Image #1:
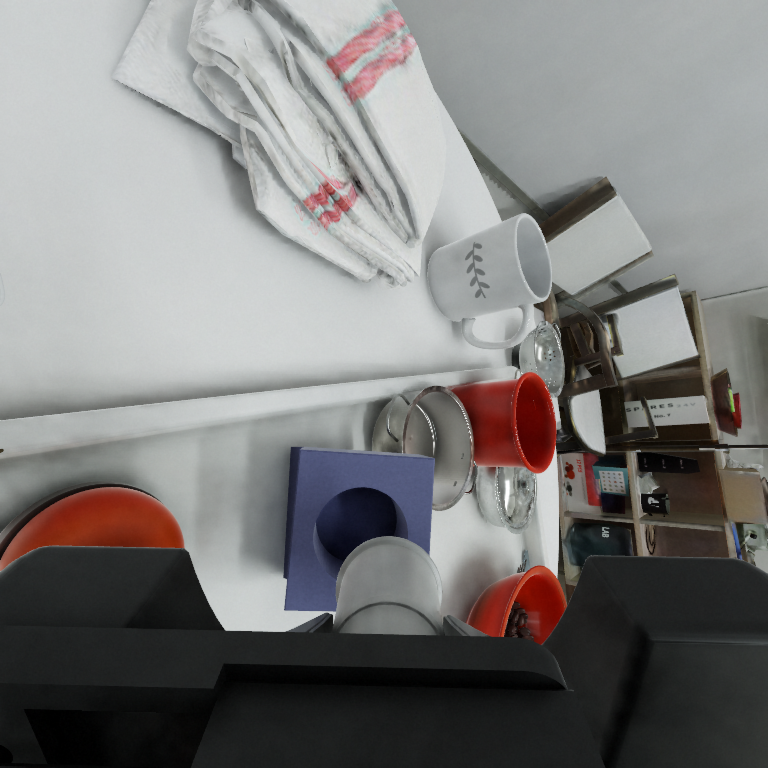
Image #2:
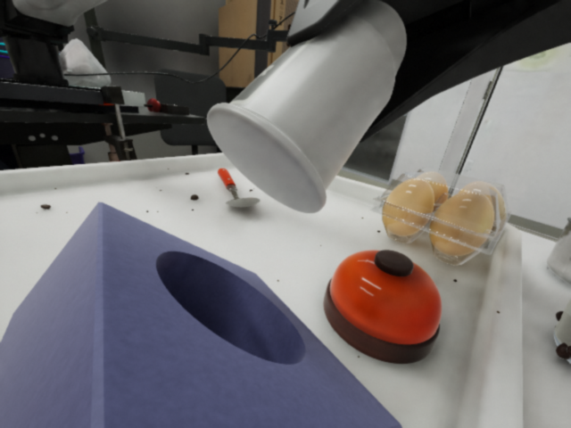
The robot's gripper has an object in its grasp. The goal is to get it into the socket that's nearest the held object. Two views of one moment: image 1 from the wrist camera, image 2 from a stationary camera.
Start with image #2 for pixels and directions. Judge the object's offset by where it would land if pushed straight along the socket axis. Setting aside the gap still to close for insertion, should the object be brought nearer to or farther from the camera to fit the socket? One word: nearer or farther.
nearer
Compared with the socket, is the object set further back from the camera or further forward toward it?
Further back
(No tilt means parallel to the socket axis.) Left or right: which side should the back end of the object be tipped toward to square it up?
Left
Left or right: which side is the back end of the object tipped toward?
Right
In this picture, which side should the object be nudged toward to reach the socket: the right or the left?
It should be nudged toward the right.
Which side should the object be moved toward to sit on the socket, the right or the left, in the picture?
right
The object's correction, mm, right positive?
16.1 mm
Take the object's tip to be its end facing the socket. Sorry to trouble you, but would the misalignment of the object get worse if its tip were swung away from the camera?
No
